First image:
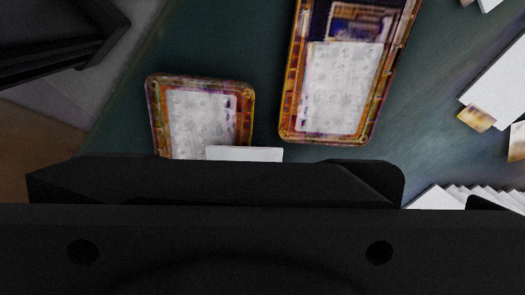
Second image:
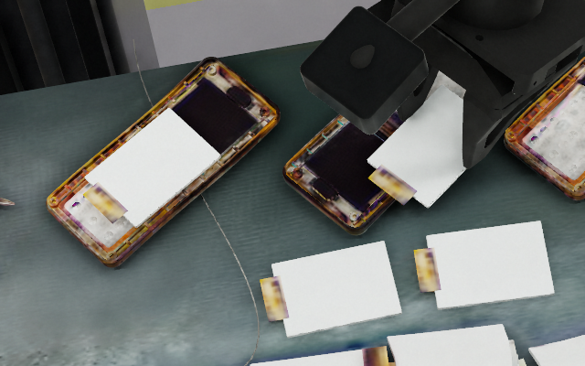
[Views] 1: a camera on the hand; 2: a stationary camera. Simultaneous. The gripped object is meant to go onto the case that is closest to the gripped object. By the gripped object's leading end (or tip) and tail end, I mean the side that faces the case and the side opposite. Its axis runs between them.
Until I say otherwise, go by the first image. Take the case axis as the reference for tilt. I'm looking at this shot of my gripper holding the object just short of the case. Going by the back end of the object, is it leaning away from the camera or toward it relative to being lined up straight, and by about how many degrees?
Away from the camera, 2°
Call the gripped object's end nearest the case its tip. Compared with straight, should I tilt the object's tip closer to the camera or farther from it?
Farther from the camera.
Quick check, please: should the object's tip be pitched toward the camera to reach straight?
No
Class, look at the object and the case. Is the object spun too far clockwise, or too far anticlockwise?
anticlockwise
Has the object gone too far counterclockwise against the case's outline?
Yes
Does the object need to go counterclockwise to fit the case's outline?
No
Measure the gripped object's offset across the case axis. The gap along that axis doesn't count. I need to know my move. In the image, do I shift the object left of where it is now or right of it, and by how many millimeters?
Left of it, 25 mm
